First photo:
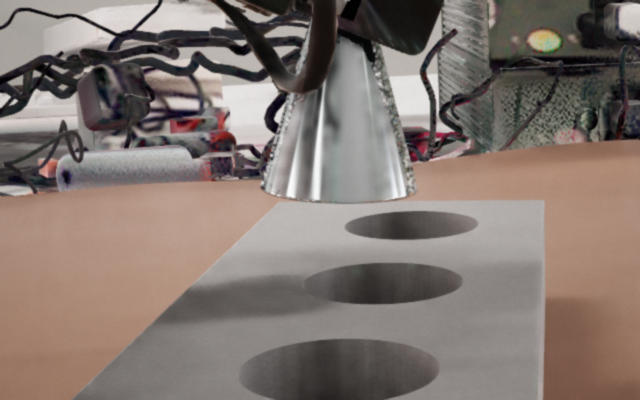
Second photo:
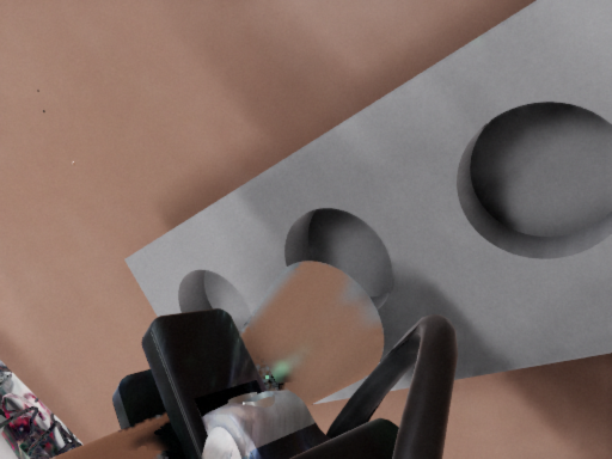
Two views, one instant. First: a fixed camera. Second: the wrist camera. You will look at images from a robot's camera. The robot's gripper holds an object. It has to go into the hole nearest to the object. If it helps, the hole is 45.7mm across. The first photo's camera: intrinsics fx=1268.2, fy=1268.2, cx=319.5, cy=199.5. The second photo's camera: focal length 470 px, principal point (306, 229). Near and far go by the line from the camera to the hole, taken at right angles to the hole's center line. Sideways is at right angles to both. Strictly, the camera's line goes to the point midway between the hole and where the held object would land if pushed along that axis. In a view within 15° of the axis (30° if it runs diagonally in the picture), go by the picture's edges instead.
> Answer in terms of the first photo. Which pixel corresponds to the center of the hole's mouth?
(382, 282)
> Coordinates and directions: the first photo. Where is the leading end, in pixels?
(339, 189)
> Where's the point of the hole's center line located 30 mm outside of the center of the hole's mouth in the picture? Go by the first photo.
(378, 178)
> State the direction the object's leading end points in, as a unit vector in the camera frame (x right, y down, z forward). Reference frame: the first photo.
[-0.02, 0.98, 0.18]
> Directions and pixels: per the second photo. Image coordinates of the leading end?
(322, 323)
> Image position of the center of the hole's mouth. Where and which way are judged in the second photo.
(335, 265)
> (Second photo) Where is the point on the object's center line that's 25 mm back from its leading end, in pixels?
(278, 362)
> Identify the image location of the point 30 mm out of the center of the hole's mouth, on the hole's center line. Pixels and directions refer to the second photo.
(294, 301)
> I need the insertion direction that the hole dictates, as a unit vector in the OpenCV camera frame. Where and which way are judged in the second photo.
[0.50, -0.34, 0.80]
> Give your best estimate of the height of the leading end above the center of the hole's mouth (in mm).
27.7
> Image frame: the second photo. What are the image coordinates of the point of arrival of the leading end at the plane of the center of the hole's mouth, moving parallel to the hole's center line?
(357, 286)
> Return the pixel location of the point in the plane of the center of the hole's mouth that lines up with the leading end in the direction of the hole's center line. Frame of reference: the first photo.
(342, 285)
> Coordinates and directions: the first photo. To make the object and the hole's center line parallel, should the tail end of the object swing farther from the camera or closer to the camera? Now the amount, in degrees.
0.5 degrees closer
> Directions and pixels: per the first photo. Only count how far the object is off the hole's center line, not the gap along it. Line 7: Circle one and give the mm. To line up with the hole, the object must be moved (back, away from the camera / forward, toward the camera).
Back, away from the camera, 2.5 mm
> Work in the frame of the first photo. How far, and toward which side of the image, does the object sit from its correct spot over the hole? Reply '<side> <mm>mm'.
left 11.2mm
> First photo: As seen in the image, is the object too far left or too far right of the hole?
Too far left
